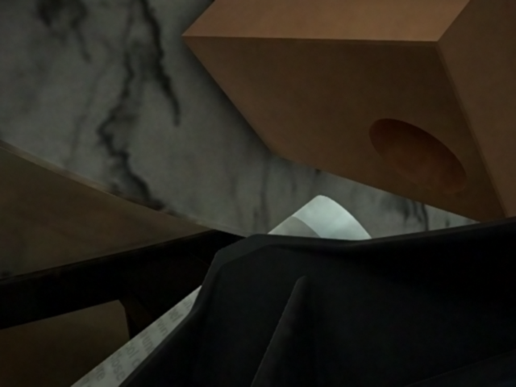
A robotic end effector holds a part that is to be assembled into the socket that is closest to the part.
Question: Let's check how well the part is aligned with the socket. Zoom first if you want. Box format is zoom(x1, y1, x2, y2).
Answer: zoom(226, 0, 516, 290)
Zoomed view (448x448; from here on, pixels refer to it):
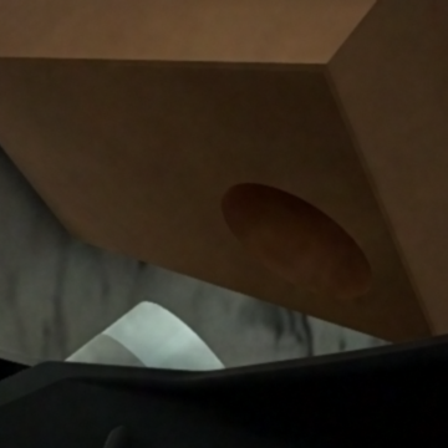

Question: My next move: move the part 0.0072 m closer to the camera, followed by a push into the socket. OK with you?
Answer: Not yet. That move goes the wrong way. Swing the part's back end 13.1° right and 2.1° farther from the camera, pivoting on its leading end. Shift the part 0.0072 m farther from the camera. Then slide it straight in.
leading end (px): (193, 369)
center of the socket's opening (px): (292, 242)
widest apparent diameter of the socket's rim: 174 px
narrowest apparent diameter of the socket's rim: 77 px
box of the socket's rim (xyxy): [221, 183, 372, 298]
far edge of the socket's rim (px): (271, 270)
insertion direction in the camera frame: [0.62, -0.75, 0.21]
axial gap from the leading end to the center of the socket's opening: 0.0322 m
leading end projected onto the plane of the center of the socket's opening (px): (301, 226)
